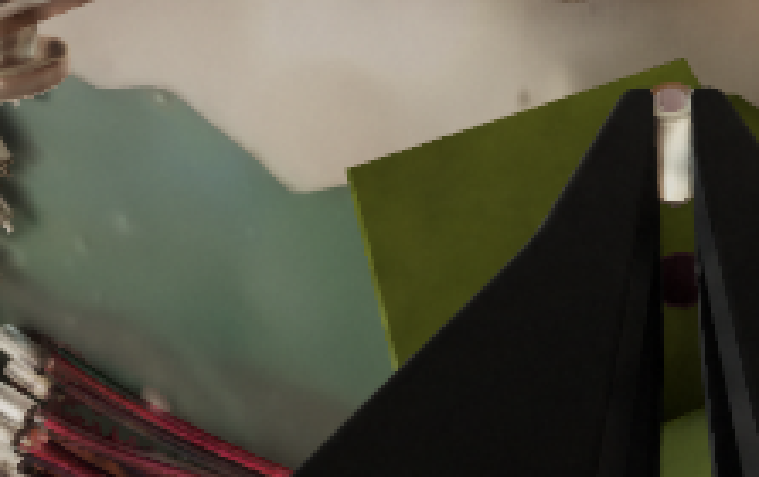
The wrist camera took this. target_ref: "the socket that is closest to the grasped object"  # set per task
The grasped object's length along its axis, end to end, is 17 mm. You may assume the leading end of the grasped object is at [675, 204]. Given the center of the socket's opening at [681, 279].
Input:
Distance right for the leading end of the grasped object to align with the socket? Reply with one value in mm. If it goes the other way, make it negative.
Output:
0.3
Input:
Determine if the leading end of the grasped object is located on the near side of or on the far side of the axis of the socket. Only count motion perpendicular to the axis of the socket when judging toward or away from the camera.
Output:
Far side
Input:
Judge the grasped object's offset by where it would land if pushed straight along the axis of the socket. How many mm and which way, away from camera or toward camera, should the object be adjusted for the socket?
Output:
1.8 mm toward the camera.
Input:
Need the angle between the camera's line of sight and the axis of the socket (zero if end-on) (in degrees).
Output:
34
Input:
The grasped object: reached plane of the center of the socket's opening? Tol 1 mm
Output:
No
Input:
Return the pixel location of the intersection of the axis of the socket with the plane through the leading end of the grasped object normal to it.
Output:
[678, 218]
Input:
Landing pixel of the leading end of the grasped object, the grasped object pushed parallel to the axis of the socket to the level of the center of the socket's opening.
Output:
[678, 265]
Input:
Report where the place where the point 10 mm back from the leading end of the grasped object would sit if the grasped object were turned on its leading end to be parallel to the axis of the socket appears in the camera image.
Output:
[672, 141]
